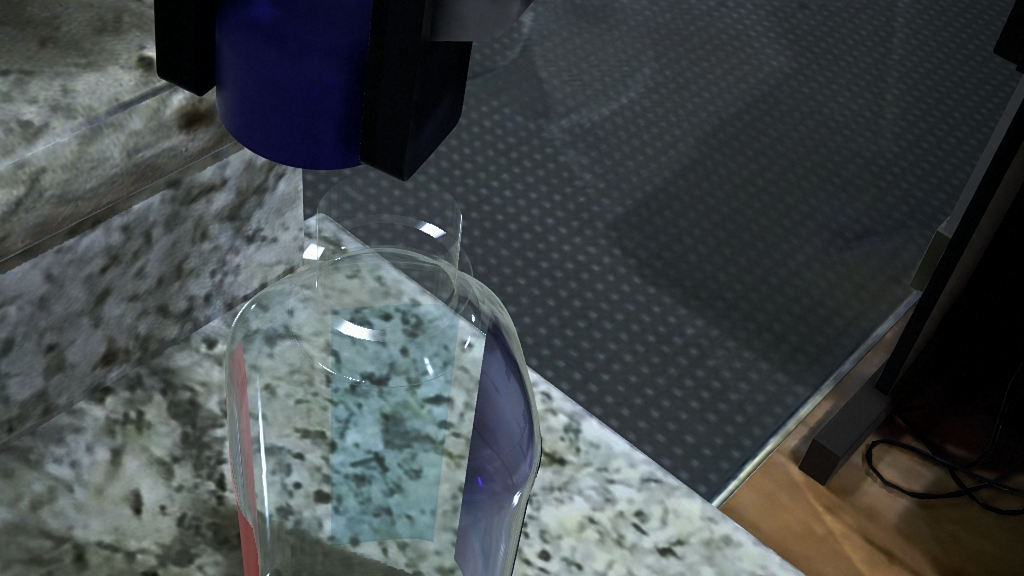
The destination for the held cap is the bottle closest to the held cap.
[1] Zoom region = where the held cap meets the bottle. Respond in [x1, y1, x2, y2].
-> [110, 0, 650, 540]
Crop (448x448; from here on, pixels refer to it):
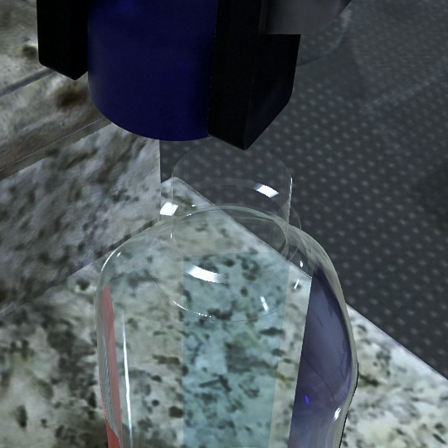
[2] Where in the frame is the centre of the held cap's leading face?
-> x=171, y=86
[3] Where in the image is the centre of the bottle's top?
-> x=232, y=180
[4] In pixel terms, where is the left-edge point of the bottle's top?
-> x=170, y=178
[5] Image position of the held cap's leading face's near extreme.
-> x=168, y=142
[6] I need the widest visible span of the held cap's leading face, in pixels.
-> 164 px
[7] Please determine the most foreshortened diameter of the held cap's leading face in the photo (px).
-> 105 px
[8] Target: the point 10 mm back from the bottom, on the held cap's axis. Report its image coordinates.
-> x=173, y=45
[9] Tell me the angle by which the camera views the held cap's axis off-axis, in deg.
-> 50°
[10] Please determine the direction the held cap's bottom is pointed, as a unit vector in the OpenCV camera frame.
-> [-0.16, 0.65, 0.74]
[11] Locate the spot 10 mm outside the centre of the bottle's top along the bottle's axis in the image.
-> x=233, y=143
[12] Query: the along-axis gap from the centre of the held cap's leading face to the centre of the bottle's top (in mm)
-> 23 mm
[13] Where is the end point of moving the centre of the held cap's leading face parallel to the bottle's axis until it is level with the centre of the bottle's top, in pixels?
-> x=172, y=174
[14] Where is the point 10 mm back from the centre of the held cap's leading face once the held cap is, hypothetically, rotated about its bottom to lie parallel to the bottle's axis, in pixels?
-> x=170, y=43
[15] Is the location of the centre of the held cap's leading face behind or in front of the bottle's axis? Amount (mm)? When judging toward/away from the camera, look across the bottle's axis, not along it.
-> Behind, 2 mm
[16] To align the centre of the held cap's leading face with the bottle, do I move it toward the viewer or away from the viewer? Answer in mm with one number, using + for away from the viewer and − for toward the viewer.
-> -2
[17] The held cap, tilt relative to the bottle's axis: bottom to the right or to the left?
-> Left
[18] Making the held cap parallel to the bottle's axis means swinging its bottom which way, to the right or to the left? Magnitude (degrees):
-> Right, 3°
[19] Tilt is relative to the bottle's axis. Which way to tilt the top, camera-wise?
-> Away from the camera.
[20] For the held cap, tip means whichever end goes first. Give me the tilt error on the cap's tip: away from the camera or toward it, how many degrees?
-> Away from the camera, 3°
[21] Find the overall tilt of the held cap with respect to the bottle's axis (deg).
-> 4°
